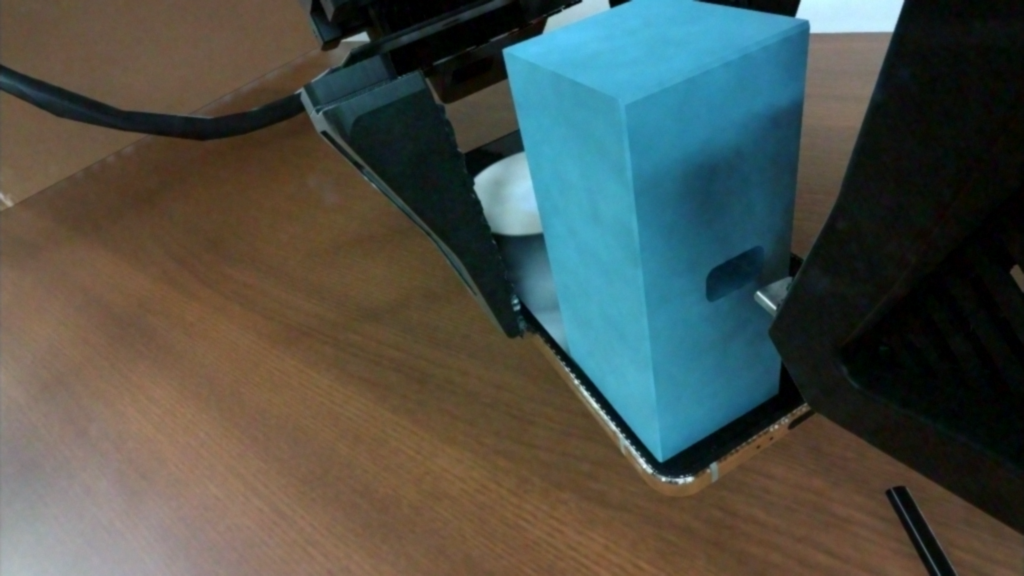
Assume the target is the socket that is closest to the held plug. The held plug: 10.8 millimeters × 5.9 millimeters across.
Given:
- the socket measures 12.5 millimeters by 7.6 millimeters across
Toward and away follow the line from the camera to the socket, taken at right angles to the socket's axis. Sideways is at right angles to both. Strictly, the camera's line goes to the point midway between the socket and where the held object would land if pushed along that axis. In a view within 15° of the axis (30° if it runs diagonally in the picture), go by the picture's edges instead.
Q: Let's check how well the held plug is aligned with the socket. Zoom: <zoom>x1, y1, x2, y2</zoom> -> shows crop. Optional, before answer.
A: <zoom>660, 190, 800, 330</zoom>
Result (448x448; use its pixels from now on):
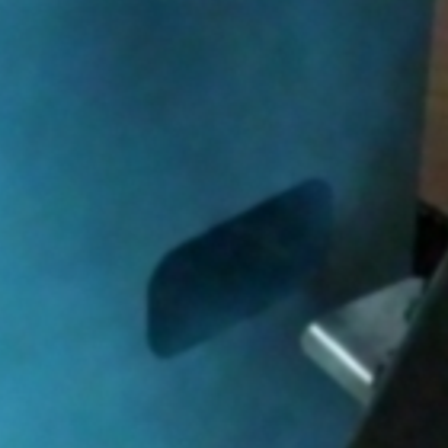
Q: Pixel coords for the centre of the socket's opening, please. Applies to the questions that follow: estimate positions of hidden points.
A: (240, 269)
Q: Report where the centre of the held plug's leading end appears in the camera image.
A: (359, 310)
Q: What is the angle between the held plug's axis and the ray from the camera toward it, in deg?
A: 68 degrees
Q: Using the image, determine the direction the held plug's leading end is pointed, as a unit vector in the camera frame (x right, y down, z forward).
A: [-0.47, -0.63, 0.62]
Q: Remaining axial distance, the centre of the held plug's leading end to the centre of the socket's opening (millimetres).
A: 8.0 mm
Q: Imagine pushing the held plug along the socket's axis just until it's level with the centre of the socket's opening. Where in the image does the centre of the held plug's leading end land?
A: (245, 237)
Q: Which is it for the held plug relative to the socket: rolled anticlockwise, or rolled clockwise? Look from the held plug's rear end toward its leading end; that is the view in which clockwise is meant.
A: Clockwise
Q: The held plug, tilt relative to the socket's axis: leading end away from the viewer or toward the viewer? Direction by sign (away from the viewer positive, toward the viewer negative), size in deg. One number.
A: -10
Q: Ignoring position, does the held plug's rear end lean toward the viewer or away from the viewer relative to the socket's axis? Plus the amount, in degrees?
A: Away, 10 degrees
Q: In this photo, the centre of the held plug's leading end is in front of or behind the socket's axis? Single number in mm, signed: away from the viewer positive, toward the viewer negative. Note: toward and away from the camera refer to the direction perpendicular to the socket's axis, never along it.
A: -1.3
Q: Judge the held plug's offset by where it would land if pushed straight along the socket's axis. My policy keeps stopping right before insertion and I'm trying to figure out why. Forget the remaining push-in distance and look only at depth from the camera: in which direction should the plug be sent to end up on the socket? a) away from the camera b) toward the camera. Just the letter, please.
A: a
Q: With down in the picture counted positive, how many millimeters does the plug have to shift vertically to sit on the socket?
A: 1.5 mm
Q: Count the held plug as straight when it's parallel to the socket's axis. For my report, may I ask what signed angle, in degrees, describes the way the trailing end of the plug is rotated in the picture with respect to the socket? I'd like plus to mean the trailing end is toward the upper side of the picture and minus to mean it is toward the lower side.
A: -7°
